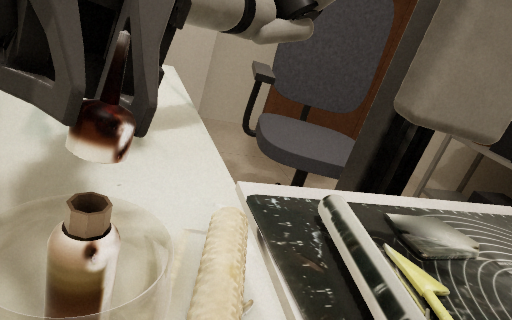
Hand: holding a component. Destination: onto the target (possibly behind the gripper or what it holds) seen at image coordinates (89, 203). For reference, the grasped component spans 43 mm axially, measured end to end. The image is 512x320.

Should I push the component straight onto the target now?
No. Swing the component's rear end 5° left and 7° to the near side, pivoting on its leading end. Then guide it straight on.
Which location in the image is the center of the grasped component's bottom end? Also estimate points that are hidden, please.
(97, 153)
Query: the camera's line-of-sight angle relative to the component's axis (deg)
70°
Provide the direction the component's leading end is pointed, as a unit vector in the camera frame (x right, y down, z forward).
[-0.33, 0.91, 0.25]
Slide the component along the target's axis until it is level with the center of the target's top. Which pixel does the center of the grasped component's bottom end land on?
(90, 202)
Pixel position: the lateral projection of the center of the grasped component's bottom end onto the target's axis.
(96, 153)
